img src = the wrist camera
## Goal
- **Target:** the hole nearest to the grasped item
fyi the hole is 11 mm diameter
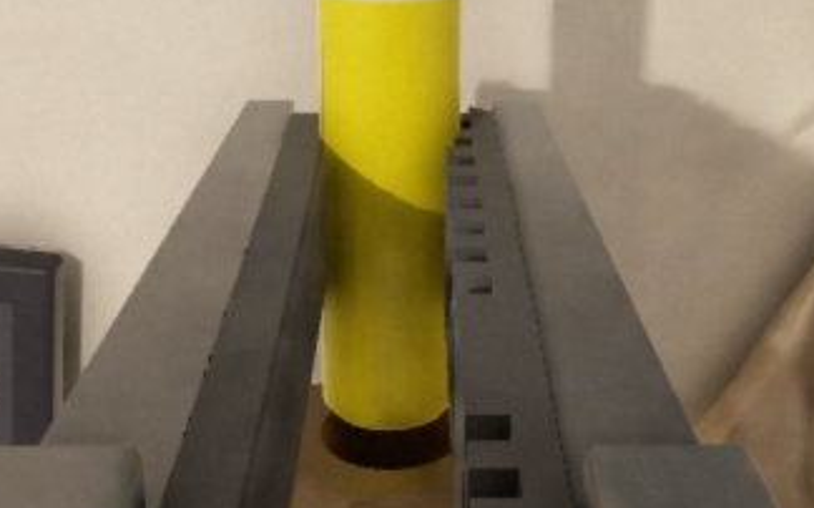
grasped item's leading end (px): (389, 403)
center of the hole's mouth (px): (392, 429)
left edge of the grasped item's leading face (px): (323, 404)
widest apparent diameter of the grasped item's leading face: 133 px
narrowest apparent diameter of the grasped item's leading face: 66 px
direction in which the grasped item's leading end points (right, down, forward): [-0.01, 0.97, 0.26]
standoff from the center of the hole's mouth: 1.2 mm
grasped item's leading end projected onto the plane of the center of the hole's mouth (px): (389, 416)
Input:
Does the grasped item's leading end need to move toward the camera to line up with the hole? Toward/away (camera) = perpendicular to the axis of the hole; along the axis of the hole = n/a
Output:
yes
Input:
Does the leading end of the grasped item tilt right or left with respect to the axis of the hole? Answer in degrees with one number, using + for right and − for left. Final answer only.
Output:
-1
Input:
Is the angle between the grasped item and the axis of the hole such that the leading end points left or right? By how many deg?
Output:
left, 1°
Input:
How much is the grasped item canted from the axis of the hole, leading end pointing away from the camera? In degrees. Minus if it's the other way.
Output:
-1
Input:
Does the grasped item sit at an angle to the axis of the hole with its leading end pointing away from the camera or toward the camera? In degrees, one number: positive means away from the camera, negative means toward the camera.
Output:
-1
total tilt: 1°
